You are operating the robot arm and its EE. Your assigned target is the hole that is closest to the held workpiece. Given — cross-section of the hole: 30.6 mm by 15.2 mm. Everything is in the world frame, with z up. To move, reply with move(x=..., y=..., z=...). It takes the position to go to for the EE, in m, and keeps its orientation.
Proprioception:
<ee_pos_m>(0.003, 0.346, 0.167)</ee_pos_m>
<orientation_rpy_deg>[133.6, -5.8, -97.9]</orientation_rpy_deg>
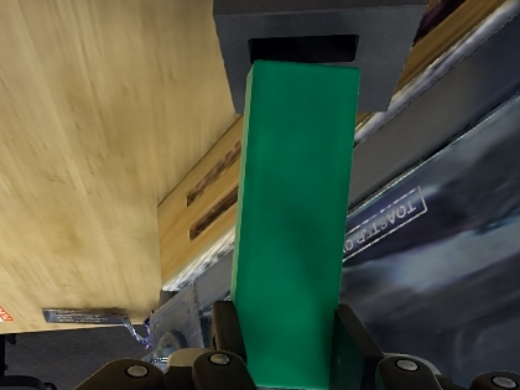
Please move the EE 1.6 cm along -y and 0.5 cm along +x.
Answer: move(x=0.008, y=0.330, z=0.167)
